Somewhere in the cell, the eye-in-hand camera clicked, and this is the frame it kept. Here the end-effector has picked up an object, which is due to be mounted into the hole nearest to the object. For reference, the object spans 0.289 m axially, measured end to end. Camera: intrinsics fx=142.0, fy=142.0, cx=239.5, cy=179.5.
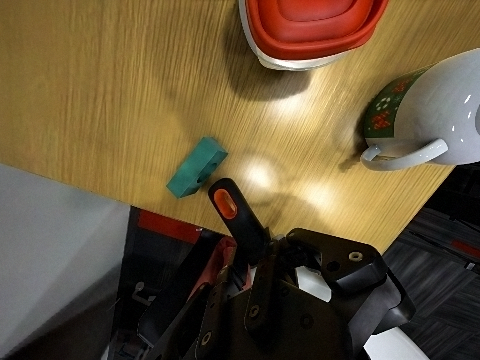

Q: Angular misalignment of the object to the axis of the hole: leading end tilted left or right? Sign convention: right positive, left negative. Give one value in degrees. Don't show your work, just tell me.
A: +11
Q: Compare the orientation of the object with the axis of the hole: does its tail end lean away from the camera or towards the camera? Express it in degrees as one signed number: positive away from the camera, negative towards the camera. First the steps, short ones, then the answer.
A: If it were straight, the object would be seen about 77° from end-on
It's seen about 77° from end-on
Its tail end leans 77 - 77 = 0°
So: 0
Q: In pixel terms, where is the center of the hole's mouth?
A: x=206, y=173
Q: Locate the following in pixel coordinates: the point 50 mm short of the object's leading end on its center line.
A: x=239, y=216
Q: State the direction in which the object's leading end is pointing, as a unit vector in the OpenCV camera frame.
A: [-0.56, -0.82, 0.14]
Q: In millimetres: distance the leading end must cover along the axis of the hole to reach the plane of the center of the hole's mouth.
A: 23.7 mm
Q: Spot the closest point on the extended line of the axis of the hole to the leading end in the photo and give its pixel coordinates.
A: x=218, y=184
